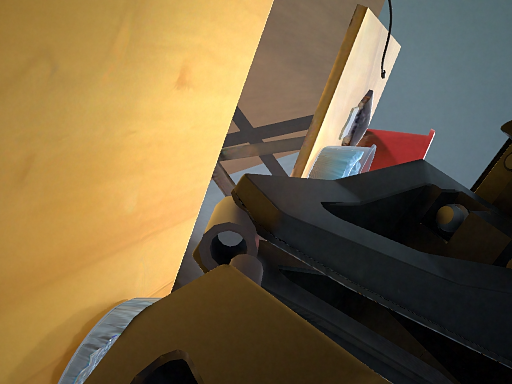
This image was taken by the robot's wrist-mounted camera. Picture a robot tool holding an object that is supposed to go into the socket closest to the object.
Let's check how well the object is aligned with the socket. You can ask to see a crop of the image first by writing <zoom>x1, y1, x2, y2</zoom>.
<zoom>170, 210, 290, 330</zoom>
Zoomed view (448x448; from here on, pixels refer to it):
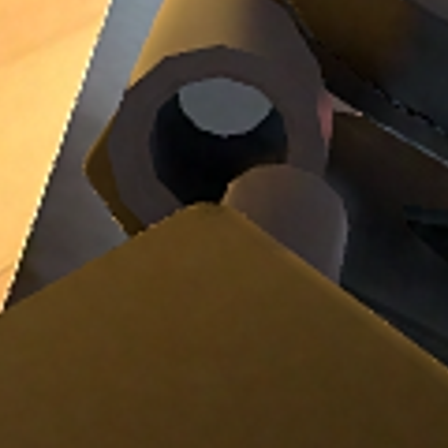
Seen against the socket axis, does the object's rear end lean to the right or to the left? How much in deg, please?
left, 4°
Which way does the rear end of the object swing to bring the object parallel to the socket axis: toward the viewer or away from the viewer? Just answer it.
toward
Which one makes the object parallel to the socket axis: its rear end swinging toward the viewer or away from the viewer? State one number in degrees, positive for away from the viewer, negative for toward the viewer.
-20
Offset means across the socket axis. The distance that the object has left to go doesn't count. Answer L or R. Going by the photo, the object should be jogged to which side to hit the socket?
L
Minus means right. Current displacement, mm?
-2.9 mm
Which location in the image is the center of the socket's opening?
(217, 152)
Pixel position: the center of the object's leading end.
(284, 217)
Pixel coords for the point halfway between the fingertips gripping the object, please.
(189, 429)
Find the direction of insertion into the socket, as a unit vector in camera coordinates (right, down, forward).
[0.03, -0.17, 0.98]
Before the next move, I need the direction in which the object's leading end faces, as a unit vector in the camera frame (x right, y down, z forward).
[0.16, -0.48, 0.86]
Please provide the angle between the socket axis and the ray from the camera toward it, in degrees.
16°
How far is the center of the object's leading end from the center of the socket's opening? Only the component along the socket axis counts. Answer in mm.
7.7 mm
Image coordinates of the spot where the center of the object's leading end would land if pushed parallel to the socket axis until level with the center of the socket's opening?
(293, 158)
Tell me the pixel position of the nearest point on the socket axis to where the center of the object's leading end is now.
(201, 210)
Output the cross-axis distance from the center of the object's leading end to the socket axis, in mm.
3.0 mm
